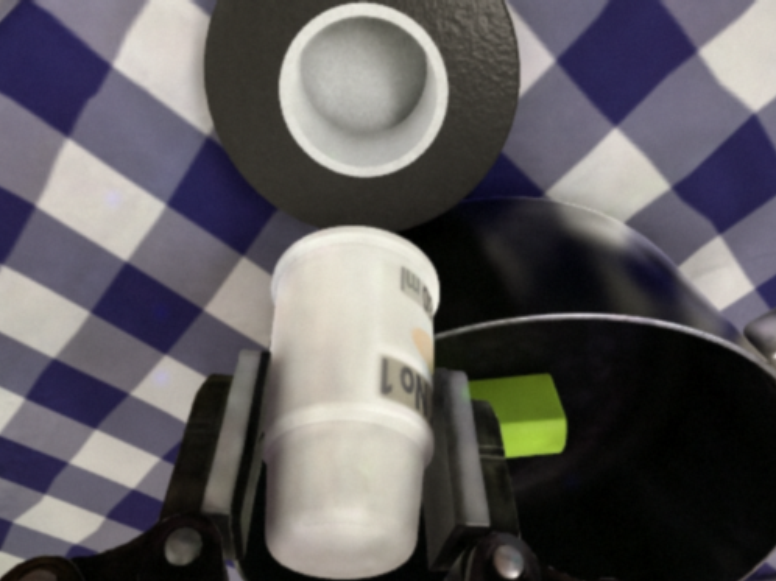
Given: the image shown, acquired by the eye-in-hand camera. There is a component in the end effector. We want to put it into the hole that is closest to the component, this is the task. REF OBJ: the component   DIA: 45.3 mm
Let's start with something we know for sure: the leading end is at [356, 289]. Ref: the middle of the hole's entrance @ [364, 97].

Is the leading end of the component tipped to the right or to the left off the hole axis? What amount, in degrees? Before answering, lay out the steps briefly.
Leading end at [356, 289]
50 mm back along its center line: [346, 455]
If it were straight, that would be at [353, 429]
The difference has a component of 7.7 px to the left
At about 4.87 px/mm, that's 7.7 / 4.87 = 1.6 mm
Its back end leans asin(1.6 / 50) = 2° that way, so its leading end points to the right
Answer: 2 degrees right
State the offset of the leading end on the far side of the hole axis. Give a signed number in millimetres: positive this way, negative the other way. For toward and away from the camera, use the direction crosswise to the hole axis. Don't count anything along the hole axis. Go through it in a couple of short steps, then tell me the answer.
Leading end at [356, 289], hole at [364, 97]
Gap along the axis ≈ 66.7 mm
Pushed straight in, it lands at [357, 190]
Its miss has a component of 92.6 px further from the camera
Scale that way ≈ 2.74 px/mm
Offset = 92.6 / 2.74 = 33.8 mm
Answer: 33.8
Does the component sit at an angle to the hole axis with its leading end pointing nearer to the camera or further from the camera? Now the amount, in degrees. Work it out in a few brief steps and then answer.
Leading end at [356, 289]
50 mm back along its center line: [346, 455]
If it were straight, that would be at [353, 429]
The difference has a component of 30.1 px further from the camera
At about 3.25 px/mm, that's 30.1 / 3.25 = 9.3 mm
Its back end leans asin(9.3 / 50) = 11° that way, so its leading end points nearer to the camera
Answer: 11 degrees nearer
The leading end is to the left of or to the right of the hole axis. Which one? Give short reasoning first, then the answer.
Leading end at [356, 289], hole at [364, 97]
Gap along the axis ≈ 66.7 mm
Pushed straight in, it lands at [357, 190]
Its miss has a component of 5.7 px to the left
Scale that way ≈ 2.81 px/mm
Offset = 5.7 / 2.81 = 2.0 mm
Answer: Left
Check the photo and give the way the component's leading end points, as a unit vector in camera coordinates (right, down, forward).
[0.00, -0.71, 0.70]
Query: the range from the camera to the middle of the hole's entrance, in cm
19.9 cm
